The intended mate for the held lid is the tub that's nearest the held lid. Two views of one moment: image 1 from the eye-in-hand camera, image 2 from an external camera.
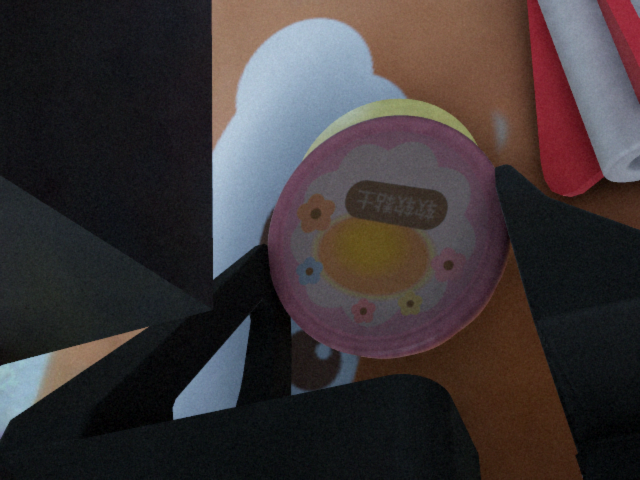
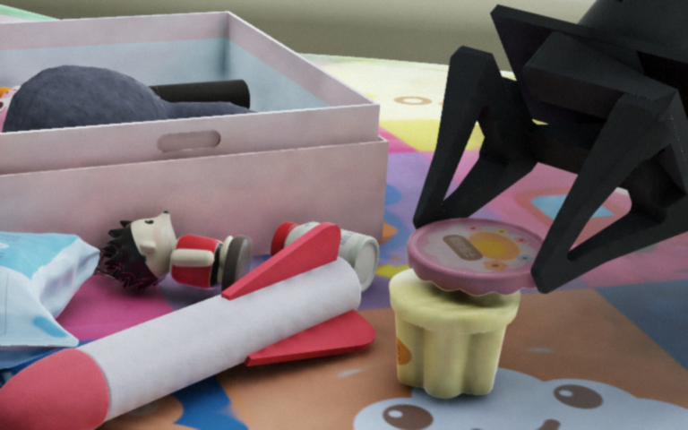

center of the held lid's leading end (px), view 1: [389, 239]
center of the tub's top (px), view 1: [383, 192]
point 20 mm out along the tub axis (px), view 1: [356, 165]
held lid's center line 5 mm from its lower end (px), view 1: [382, 233]
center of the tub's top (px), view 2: [454, 289]
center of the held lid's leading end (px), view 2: [478, 265]
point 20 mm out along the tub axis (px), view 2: [459, 242]
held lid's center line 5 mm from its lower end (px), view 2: [479, 253]
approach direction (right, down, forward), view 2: [-0.06, 0.94, 0.34]
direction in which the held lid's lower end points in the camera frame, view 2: [-0.03, 0.92, 0.40]
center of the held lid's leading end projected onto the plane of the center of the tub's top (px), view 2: [477, 280]
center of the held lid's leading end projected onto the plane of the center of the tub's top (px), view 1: [397, 246]

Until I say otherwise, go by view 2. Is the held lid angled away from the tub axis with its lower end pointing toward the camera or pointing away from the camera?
away

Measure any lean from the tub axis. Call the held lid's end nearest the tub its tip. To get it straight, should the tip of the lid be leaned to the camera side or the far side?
Lean it 3° to the camera side.

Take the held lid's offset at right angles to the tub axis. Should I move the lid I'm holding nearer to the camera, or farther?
I should move it nearer.

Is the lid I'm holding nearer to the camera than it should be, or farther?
It's farther than it should be.

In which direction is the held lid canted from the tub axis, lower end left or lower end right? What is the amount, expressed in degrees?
right, 1°

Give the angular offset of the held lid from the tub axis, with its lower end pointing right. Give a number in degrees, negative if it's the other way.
+1

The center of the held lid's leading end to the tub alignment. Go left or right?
left

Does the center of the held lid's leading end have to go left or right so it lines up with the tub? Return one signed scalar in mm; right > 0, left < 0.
-8.4

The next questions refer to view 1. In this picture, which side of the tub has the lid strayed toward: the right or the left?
It has strayed toward the right.

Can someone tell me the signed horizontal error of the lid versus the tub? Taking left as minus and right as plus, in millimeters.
+3.2 mm
